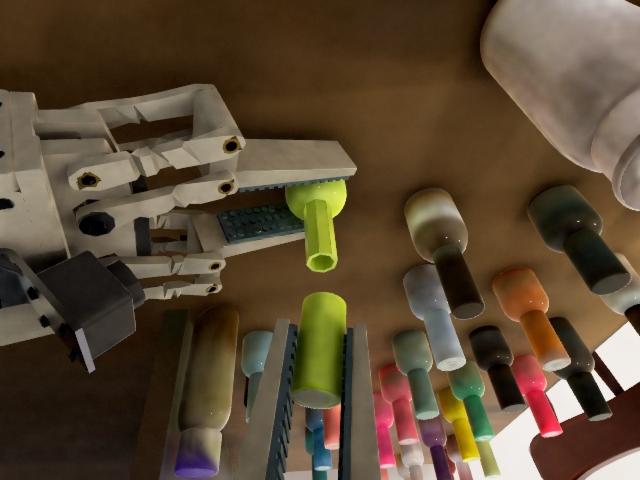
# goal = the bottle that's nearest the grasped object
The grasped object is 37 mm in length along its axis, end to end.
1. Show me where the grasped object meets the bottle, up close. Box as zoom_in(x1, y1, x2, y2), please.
zoom_in(240, 210, 470, 440)
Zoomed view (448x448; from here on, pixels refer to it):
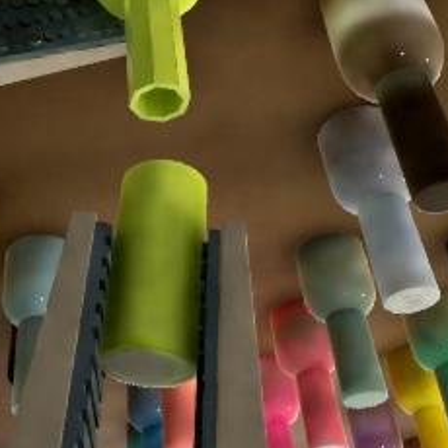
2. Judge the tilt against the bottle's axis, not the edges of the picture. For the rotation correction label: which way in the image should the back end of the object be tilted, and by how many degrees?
Right, 9°
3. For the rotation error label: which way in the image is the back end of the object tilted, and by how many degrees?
Left, 9°
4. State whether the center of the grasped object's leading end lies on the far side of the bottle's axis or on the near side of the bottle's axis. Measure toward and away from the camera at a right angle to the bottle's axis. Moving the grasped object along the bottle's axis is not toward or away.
Far side
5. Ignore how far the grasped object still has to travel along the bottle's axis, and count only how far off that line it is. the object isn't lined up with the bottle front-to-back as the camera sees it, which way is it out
back, away from the camera
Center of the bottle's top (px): (159, 102)
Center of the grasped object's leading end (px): (164, 183)
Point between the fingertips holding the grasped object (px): (157, 262)
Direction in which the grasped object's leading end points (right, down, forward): [0.08, -0.71, 0.70]
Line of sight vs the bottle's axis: 49°
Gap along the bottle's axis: 18.0 mm
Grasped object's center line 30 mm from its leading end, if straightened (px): (178, 330)
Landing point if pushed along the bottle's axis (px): (158, 113)
